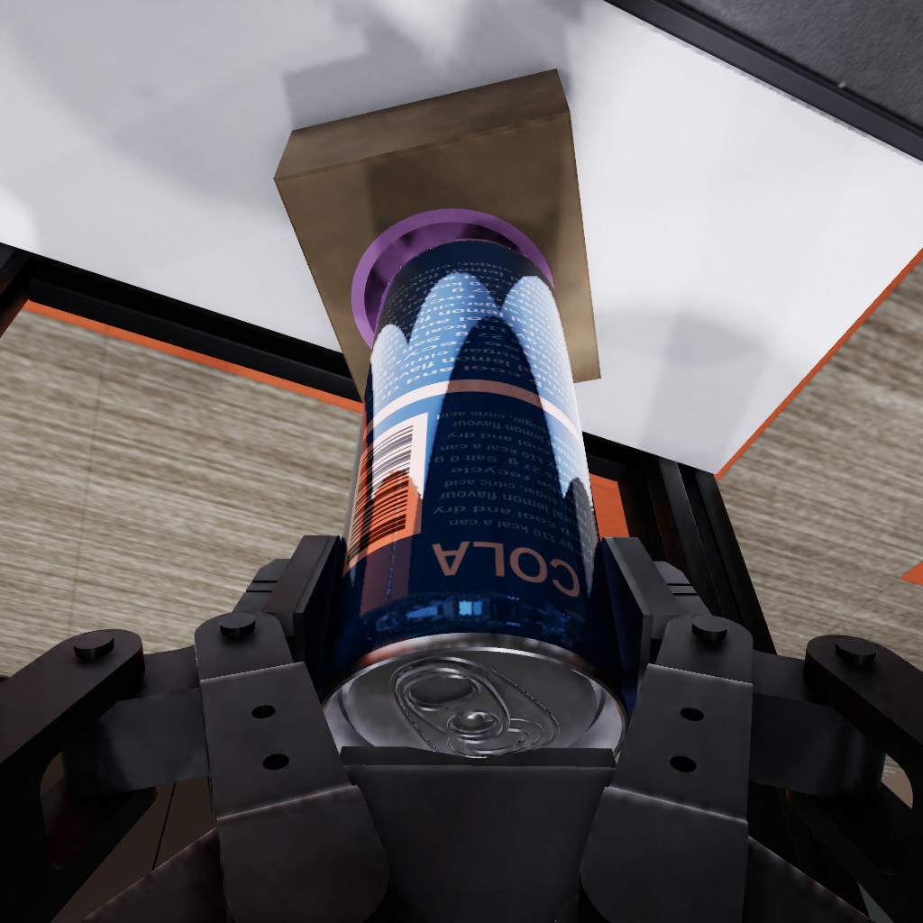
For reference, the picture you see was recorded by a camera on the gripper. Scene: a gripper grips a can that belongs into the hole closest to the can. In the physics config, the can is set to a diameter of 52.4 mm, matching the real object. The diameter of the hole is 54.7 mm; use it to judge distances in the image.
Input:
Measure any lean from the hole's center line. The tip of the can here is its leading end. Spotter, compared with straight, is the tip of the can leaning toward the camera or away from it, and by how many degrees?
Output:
Away from the camera, 2°

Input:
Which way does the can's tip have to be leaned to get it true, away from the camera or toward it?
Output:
Toward

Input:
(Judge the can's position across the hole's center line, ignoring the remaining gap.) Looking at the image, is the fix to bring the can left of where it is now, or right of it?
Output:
The fix is to bring it left.

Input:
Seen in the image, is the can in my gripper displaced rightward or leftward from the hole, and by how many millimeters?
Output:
Rightward, 4.9 mm

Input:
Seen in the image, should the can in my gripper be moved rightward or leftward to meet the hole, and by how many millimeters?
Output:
Leftward, 4.9 mm

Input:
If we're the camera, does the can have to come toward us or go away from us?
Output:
away from us

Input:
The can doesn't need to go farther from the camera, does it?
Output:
Yes, it does.

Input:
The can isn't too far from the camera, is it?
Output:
No, it isn't.
